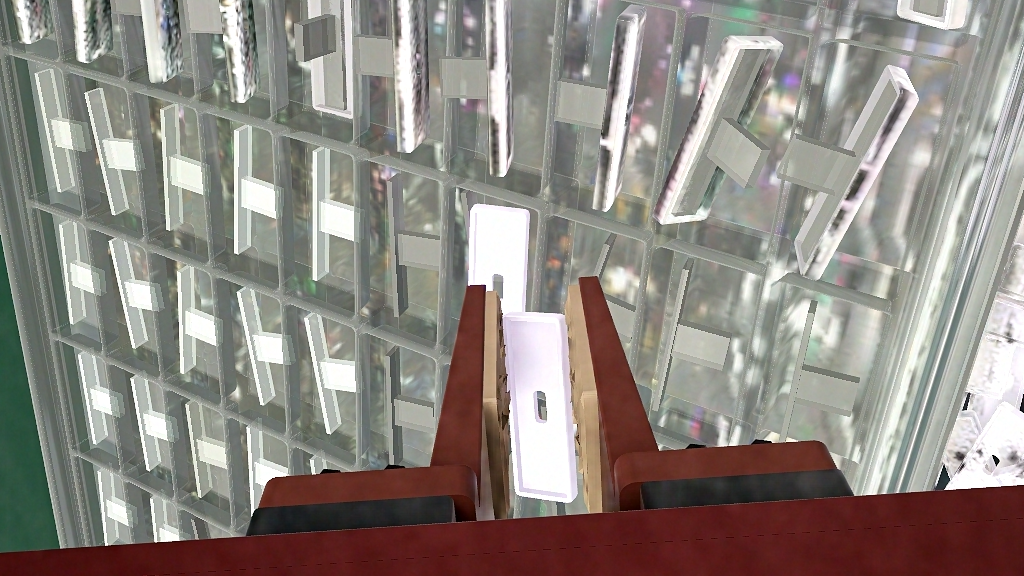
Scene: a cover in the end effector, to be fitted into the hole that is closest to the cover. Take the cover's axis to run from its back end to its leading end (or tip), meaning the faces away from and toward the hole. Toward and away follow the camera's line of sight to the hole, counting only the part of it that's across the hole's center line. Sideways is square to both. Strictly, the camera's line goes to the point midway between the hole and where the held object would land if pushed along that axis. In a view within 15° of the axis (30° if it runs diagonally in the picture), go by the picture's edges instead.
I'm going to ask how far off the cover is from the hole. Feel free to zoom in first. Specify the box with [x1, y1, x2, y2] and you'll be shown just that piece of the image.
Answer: [400, 70, 830, 500]
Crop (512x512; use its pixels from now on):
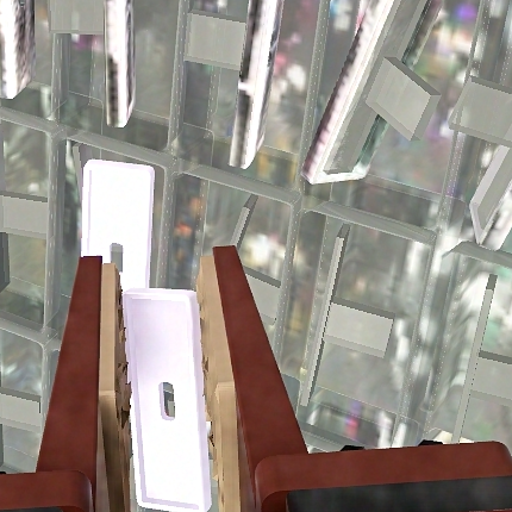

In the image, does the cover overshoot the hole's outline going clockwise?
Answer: No.

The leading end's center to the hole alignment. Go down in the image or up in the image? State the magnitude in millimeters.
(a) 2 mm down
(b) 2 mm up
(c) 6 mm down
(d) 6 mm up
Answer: d

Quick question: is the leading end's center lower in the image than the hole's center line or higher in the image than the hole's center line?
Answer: Lower

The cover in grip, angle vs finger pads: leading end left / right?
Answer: Right

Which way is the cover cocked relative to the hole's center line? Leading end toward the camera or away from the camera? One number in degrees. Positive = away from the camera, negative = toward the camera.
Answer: 10

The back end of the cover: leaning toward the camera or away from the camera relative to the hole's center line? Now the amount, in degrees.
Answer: Toward, 10°

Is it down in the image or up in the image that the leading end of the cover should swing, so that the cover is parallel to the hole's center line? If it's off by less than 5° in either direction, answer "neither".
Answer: neither

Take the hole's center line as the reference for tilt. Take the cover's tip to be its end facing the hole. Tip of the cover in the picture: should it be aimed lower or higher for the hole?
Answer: higher
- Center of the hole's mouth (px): (219, 297)
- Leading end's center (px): (171, 398)
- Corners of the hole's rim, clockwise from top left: (173, 170), (291, 205), (262, 417), (155, 377)
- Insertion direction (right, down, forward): [0.50, -0.39, 0.78]
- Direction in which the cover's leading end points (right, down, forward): [0.44, -0.24, 0.86]
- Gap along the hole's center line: 22 mm
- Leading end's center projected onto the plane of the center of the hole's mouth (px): (232, 336)
